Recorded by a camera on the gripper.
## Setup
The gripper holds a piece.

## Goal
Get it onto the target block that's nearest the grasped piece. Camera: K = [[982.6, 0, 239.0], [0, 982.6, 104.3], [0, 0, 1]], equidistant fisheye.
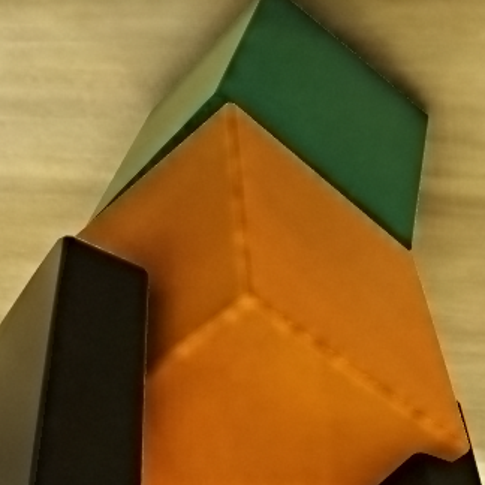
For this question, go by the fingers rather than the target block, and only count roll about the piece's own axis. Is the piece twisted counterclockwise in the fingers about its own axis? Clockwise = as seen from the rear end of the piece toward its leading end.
No

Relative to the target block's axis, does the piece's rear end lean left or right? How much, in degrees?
Right, 16 degrees

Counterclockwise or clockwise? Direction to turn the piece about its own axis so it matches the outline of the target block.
Counterclockwise

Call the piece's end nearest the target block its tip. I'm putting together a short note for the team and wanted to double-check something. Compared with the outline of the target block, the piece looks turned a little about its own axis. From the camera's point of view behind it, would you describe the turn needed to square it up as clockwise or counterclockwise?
Counterclockwise

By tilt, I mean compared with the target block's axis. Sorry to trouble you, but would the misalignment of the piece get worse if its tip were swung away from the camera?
Yes

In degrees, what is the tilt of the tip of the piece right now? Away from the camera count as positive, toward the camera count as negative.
+5°

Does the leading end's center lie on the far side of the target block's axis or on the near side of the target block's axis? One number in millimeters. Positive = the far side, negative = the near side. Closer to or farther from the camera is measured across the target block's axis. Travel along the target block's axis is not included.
-2

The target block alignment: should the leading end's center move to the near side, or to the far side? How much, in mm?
Far side, 2 mm
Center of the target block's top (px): (239, 243)
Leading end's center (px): (229, 259)
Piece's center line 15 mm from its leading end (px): (237, 371)
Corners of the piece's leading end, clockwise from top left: (40, 262), (229, 96), (414, 253), (229, 387)
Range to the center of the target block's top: 10.2 cm
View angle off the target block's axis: 42 degrees
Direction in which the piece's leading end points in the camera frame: [-0.06, -0.52, 0.85]
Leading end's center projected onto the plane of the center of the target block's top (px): (241, 226)
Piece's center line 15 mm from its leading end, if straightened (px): (188, 370)
